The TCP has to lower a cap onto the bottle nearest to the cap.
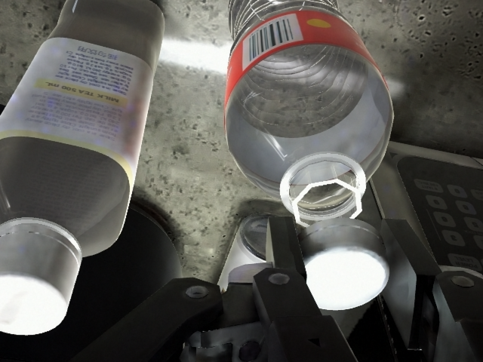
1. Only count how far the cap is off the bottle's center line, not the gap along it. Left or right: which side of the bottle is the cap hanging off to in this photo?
left

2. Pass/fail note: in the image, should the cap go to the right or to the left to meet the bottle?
To the right

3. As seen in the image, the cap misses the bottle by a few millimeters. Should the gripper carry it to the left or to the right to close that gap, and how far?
To the right, 0.7 mm

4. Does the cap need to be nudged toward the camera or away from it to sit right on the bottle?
Toward it

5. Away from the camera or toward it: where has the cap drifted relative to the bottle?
Away from it

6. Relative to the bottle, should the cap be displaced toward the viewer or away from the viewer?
Toward the viewer
